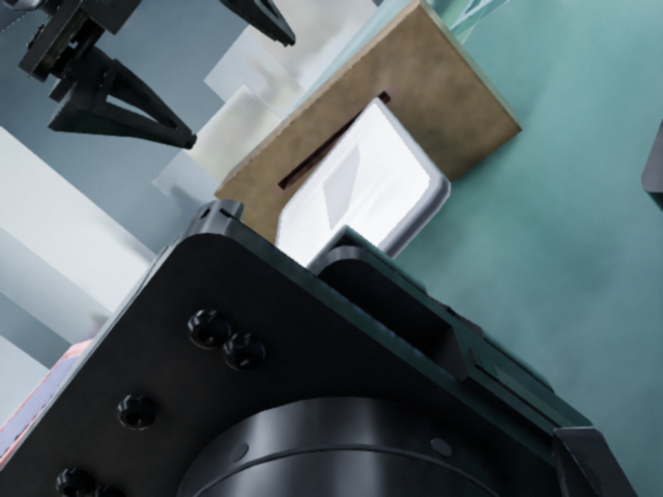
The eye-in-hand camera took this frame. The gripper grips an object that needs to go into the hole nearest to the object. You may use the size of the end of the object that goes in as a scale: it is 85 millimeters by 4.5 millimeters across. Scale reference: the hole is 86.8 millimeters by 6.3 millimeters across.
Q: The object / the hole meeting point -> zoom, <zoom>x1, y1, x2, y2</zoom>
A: <zoom>150, 20, 480, 350</zoom>
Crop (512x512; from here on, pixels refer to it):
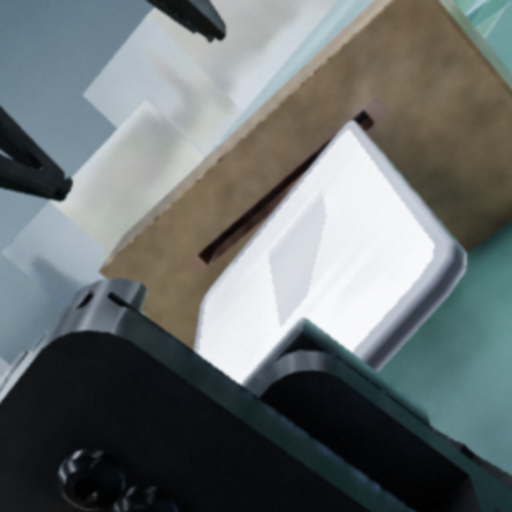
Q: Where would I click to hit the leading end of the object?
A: (278, 214)
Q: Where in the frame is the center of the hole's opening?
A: (281, 192)
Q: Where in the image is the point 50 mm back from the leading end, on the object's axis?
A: (283, 252)
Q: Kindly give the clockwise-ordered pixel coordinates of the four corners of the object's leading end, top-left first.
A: (343, 126), (353, 134), (218, 297), (208, 289)
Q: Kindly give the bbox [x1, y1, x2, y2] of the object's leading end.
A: [208, 126, 353, 297]
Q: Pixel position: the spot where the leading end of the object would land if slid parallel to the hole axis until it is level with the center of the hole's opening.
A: (284, 196)
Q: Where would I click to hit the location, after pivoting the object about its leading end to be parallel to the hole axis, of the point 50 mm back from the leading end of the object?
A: (256, 276)
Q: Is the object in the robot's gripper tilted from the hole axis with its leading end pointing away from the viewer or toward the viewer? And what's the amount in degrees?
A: Away, 12°
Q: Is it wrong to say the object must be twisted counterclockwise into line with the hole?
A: Yes
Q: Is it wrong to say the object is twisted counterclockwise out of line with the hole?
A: No
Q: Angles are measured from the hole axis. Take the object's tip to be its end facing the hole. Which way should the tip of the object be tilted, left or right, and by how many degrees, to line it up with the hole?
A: Right, 6 degrees
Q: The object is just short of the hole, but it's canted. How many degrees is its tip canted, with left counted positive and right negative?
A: +6°
